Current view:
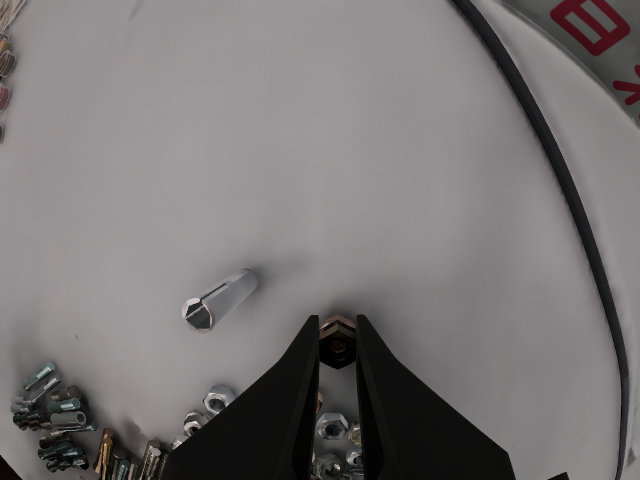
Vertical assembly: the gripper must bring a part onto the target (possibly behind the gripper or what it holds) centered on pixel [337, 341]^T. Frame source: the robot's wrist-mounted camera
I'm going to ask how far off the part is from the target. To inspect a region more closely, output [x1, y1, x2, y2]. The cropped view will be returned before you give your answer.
[290, 290, 390, 390]
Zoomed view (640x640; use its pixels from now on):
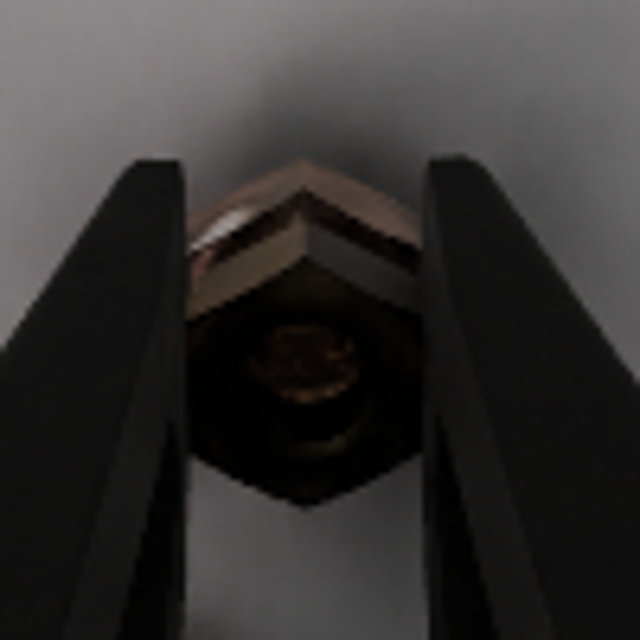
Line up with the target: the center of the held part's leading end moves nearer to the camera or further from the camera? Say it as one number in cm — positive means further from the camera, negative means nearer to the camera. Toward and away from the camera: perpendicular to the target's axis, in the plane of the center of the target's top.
0.0
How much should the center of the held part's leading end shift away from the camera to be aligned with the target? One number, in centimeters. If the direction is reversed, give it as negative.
0.0
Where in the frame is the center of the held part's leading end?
(305, 342)
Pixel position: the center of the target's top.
(305, 327)
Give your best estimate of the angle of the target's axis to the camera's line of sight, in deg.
25
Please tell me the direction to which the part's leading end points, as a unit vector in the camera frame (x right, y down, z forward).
[0.05, -0.08, 1.00]
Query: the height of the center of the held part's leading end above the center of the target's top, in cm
0.1
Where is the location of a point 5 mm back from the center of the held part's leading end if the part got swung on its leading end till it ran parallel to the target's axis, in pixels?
(305, 376)
